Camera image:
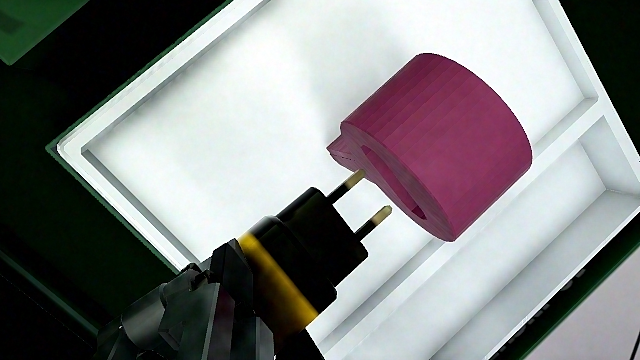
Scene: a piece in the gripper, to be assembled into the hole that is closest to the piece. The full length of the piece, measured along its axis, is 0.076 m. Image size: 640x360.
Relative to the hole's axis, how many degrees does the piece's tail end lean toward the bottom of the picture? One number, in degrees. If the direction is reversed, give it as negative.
-1
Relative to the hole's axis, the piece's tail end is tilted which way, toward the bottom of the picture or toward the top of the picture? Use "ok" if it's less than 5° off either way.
ok
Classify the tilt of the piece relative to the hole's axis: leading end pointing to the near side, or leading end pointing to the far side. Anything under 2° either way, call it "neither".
Far side
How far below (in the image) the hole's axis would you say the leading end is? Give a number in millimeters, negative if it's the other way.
-2.6
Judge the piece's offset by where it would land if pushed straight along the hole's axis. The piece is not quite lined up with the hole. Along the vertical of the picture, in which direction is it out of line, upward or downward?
Upward
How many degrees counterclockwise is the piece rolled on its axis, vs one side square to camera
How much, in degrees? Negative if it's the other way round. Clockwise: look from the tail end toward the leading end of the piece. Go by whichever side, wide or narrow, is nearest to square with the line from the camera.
-18
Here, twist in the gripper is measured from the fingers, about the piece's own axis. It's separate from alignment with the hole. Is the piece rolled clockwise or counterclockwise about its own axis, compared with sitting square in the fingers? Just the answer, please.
Counterclockwise
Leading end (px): (377, 189)
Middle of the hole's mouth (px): (393, 183)
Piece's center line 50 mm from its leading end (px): (277, 276)
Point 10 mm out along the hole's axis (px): (375, 200)
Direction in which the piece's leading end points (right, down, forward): [0.75, -0.63, 0.22]
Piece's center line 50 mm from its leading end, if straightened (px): (280, 278)
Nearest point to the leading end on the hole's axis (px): (382, 194)
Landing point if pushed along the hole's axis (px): (389, 178)
